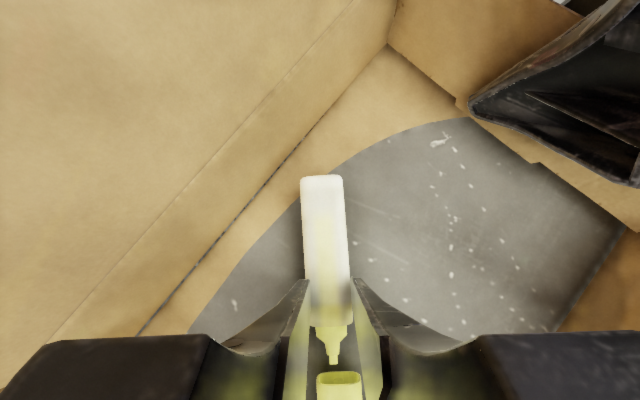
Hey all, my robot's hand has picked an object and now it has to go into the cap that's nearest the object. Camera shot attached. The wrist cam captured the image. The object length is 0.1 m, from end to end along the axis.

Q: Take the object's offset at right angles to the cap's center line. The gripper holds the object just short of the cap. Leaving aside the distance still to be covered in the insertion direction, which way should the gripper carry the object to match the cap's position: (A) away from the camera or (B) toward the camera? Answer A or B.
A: A
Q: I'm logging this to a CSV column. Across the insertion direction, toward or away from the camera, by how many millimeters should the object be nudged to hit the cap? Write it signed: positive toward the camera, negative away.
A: -2
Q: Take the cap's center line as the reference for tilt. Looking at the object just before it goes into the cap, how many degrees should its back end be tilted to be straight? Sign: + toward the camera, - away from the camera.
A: -9°
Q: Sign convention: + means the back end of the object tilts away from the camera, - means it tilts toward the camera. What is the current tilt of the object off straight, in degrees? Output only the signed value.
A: -9
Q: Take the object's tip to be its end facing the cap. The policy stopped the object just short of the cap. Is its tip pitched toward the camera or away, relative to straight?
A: Its tip is pitched away from the camera.
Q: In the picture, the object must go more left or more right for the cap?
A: More right
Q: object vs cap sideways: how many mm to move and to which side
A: 2 mm, right
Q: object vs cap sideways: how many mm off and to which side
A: 2 mm, left
